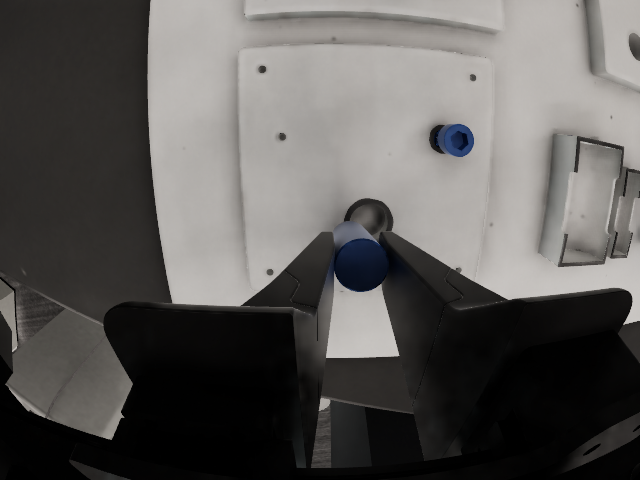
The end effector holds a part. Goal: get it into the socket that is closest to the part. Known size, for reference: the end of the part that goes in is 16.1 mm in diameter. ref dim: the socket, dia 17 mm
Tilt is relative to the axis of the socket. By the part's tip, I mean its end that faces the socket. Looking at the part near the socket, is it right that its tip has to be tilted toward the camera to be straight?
Yes
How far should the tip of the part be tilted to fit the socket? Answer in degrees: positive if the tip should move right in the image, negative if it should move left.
+3°
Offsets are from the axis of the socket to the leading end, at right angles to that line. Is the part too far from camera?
Yes
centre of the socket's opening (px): x=368, y=223
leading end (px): x=349, y=239
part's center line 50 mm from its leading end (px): x=361, y=265
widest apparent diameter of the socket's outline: 39 px
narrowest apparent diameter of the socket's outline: 37 px
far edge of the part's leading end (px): x=355, y=256
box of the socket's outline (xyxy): [349, 204, 388, 241]
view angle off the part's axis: 10°
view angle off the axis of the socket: 18°
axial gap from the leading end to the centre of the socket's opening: 2 mm
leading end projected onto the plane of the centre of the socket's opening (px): x=348, y=237
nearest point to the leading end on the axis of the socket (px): x=369, y=224
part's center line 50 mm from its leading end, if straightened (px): x=361, y=293
